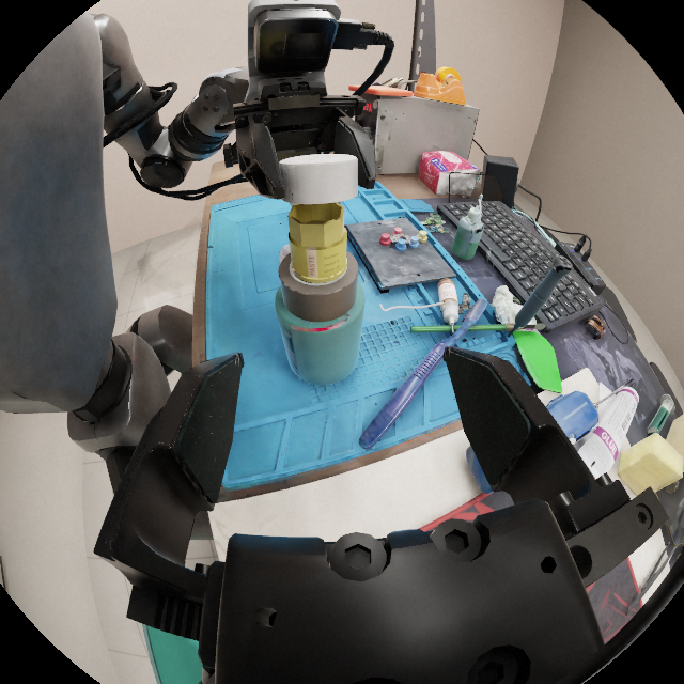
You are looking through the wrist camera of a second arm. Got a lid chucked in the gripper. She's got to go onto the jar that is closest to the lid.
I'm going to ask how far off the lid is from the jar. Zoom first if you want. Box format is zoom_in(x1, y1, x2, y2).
zoom_in(240, 150, 390, 300)
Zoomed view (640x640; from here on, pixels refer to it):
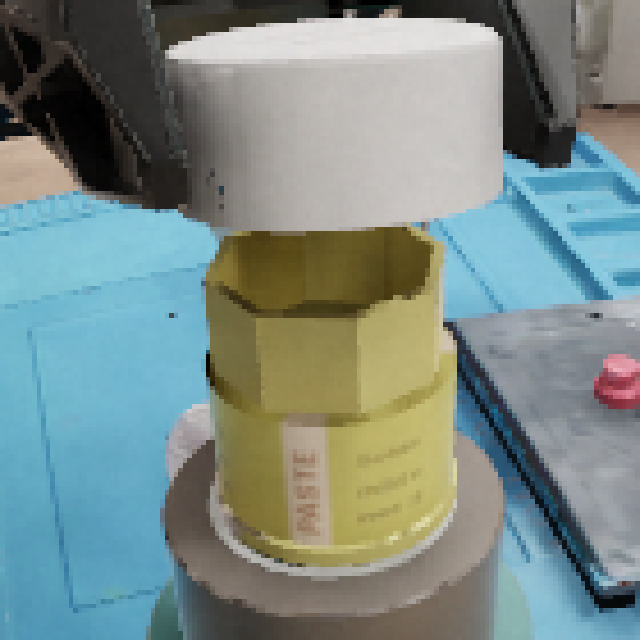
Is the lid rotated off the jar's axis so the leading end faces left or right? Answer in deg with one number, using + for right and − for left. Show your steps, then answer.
Leading end at (339, 189)
10 mm back along its center line: (334, 101)
If it were straight, that would be at (336, 105)
The difference has a component of 2.2 px left
At about 9.77 px/mm, that's 2.2 / 9.77 = 0.2 mm
Its rear end leans asin(0.2 / 10) = 1° that way, so its leading end points right
So: 1
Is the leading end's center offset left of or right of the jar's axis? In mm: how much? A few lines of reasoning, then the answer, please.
Leading end at (339, 189), jar at (326, 259)
Gap along the axis ≈ 16.2 mm
Pushed straight on, it lands at (343, 314)
Its miss has a component of 14.9 px right
Scale that way ≈ 8.48 px/mm
Offset = 14.9 / 8.48 = 1.8 mm
So: right, 1.8 mm
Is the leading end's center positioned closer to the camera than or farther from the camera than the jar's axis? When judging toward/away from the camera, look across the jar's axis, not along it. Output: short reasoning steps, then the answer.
Leading end at (339, 189), jar at (326, 259)
Gap along the axis ≈ 16.2 mm
Pushed straight on, it lands at (343, 314)
Its miss has a component of 55.1 px closer to the camera
Scale that way ≈ 4.03 px/mm
Offset = 55.1 / 4.03 = 13.7 mm
So: closer
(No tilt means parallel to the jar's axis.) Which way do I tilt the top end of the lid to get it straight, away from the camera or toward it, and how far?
Toward the camera, 12 degrees
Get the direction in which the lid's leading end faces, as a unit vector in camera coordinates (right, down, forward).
[0.02, 0.73, 0.68]
